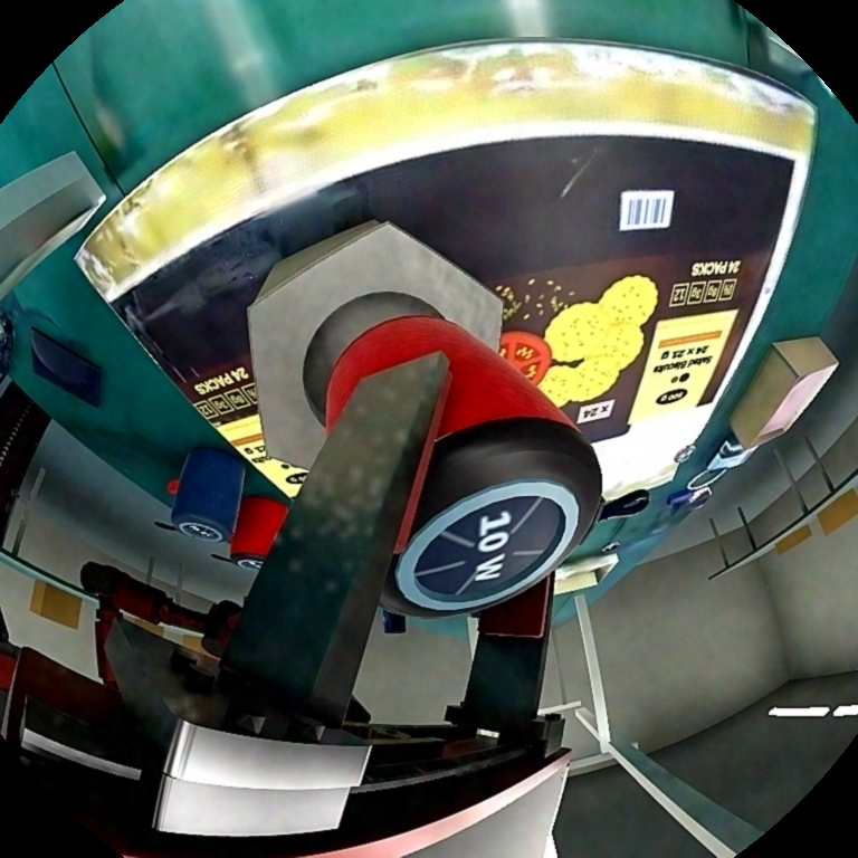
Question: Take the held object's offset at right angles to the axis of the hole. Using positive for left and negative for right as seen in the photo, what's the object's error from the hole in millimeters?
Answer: -6.5 mm
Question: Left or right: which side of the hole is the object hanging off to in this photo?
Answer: right
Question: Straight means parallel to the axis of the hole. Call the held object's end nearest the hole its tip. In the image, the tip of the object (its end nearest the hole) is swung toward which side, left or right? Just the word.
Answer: right
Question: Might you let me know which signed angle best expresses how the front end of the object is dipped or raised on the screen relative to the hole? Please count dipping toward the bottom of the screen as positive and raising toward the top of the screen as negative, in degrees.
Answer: -6.8°
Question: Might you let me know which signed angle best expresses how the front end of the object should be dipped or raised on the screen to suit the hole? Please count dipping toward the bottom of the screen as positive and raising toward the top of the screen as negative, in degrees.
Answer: +6.8°
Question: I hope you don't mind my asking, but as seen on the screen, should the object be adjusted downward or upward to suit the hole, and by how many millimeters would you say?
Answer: Upward, 5.5 mm
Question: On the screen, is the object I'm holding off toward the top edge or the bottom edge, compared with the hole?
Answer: bottom
